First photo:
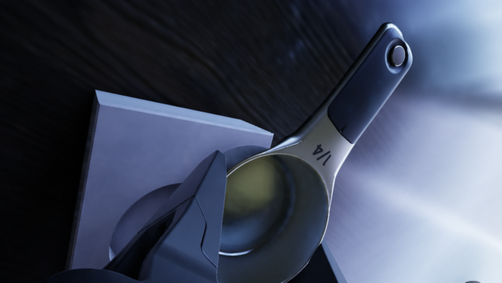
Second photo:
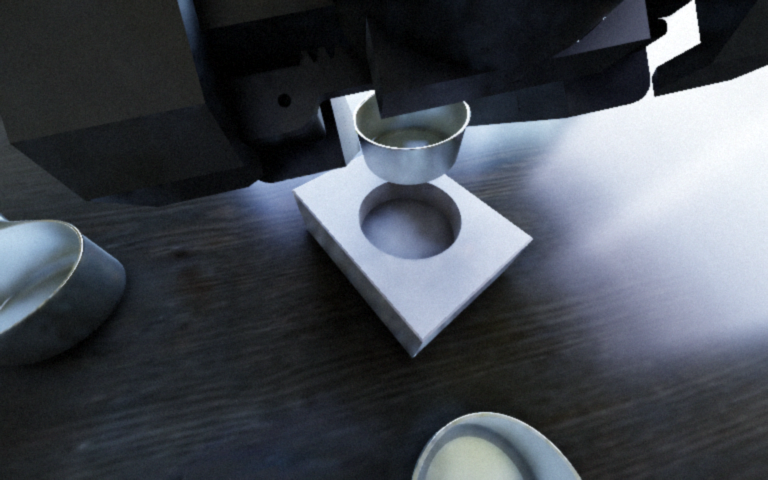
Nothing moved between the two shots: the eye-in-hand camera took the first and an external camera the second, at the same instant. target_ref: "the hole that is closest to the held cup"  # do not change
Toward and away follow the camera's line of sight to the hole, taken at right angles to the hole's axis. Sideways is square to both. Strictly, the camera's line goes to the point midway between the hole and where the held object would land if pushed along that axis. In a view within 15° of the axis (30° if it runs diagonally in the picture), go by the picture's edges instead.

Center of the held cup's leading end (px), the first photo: (243, 201)
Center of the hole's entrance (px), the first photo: (175, 238)
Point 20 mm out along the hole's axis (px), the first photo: (188, 264)
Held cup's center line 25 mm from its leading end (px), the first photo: (269, 225)
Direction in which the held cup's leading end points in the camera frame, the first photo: [-0.43, -0.19, 0.88]
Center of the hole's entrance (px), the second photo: (409, 214)
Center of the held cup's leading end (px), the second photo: (410, 153)
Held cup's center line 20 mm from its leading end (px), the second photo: (410, 122)
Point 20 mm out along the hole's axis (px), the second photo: (413, 189)
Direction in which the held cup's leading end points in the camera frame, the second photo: [0.09, 0.55, 0.83]
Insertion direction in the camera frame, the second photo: [-0.02, 0.56, 0.83]
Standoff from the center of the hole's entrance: 14.0 mm
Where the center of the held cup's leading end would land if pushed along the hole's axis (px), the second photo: (407, 172)
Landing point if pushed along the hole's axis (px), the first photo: (230, 189)
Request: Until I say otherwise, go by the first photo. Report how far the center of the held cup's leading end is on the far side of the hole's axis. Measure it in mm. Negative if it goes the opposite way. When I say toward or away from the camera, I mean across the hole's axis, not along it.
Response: -2.9
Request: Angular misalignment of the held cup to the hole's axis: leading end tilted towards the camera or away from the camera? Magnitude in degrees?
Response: Away, 6°
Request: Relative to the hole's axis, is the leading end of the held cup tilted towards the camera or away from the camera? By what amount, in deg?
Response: Away, 6°
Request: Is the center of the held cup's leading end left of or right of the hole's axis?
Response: Right
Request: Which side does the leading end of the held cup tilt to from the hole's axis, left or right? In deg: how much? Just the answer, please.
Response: Right, 1°
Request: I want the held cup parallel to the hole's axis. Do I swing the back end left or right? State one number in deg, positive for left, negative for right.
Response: -1
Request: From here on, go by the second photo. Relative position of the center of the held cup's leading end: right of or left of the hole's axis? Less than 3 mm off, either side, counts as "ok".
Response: Left
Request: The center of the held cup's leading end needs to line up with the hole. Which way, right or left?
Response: Right
